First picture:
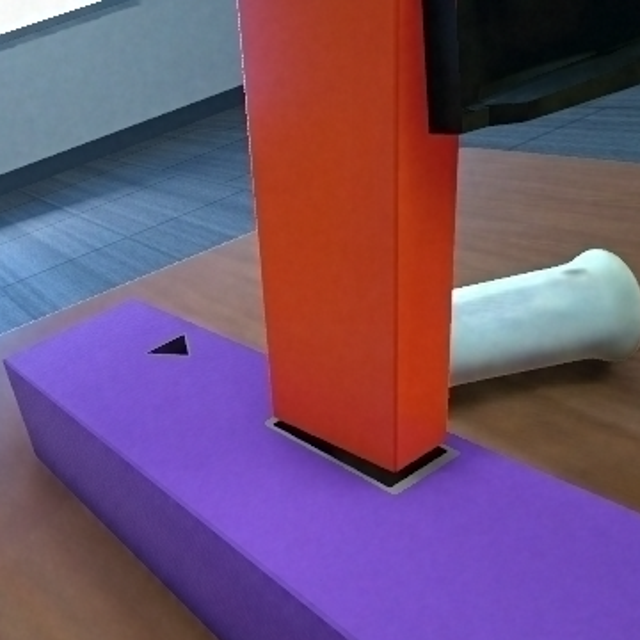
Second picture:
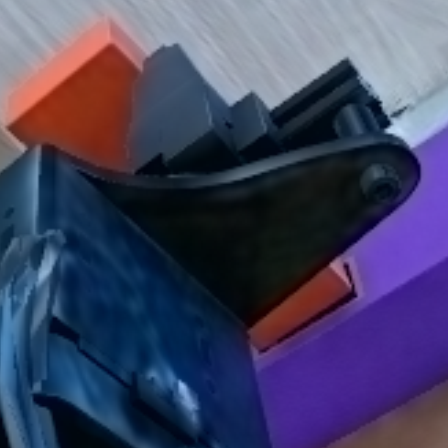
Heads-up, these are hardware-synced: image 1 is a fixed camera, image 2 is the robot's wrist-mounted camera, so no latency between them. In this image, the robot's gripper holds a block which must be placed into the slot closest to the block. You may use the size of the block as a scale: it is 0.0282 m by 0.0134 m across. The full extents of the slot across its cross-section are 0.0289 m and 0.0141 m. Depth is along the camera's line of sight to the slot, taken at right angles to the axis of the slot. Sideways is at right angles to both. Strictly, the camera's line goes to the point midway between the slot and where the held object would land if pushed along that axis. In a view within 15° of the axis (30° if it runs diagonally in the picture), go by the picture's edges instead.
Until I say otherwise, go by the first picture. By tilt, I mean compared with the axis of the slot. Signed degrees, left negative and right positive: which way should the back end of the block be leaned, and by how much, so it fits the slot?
-2.8°
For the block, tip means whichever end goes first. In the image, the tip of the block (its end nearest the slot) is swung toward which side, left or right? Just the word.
left
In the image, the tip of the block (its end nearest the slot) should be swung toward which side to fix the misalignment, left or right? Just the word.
right
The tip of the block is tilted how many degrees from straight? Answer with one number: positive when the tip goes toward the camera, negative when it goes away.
+2.7°
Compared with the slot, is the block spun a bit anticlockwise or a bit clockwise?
anticlockwise
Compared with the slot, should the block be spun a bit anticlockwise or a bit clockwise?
clockwise
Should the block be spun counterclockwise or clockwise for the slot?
Clockwise
